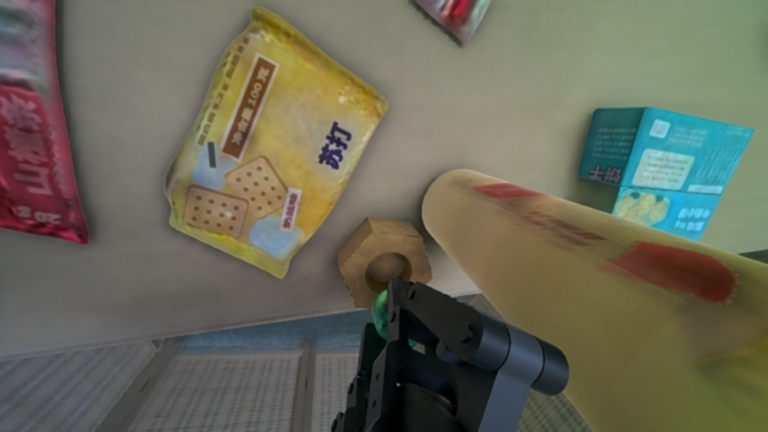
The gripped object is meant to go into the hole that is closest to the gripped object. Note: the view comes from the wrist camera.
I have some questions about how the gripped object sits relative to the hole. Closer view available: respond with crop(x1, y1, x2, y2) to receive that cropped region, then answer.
crop(320, 220, 460, 360)
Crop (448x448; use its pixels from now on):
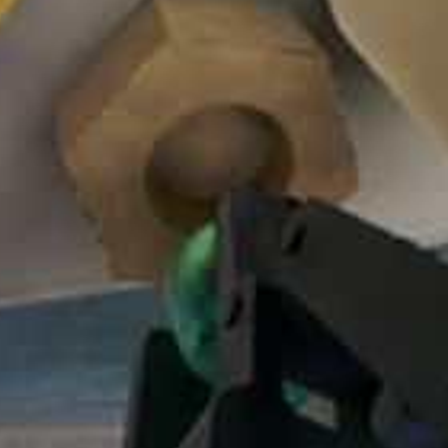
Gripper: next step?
Shift the gripped object 4.7 mm to the right and 11.1 mm nearer to the camera. Then slide it straight in.
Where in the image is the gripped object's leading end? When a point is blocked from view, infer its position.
(237, 274)
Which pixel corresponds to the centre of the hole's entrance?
(220, 172)
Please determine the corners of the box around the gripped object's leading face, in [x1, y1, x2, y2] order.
[164, 211, 307, 333]
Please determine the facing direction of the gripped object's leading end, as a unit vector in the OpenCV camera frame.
[-0.20, -0.33, 0.92]
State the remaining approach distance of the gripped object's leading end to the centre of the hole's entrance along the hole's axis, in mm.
21.4 mm
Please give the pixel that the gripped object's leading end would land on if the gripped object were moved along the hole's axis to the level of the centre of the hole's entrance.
(215, 216)
